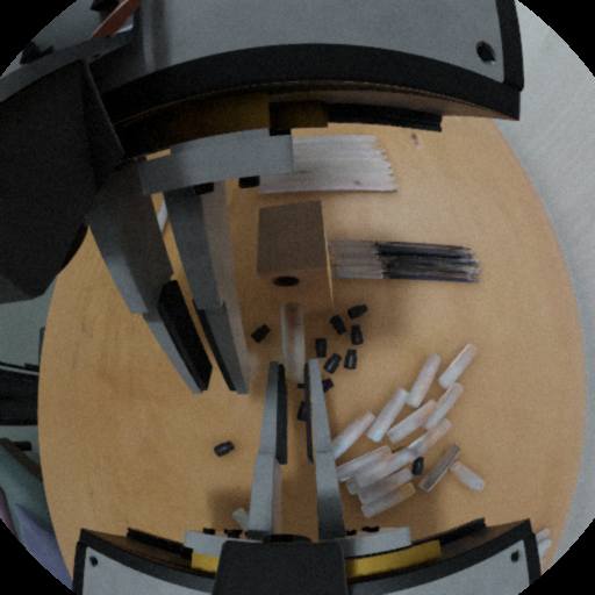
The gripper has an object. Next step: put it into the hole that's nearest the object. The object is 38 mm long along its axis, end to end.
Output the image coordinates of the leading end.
(291, 304)

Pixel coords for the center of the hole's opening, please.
(286, 281)

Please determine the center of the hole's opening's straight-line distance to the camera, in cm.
11.7 cm

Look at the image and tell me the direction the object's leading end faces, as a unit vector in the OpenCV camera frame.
[-0.04, -0.96, 0.29]

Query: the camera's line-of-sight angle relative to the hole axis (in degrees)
68

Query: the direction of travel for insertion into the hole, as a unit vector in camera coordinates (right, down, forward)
[-0.04, -0.95, 0.31]

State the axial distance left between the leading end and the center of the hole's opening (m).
0.008

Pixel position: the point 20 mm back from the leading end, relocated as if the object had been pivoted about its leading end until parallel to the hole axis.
(293, 345)

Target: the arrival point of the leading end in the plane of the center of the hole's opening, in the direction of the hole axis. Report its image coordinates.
(291, 289)

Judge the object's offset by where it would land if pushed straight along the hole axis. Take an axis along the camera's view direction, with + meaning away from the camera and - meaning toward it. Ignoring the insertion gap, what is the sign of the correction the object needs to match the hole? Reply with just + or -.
-

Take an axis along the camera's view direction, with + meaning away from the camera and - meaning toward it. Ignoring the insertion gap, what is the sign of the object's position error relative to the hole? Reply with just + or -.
+

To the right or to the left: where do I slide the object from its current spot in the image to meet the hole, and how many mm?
To the left, 2 mm

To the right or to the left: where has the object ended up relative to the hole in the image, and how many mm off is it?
To the right, 2 mm

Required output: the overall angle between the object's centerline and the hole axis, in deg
1
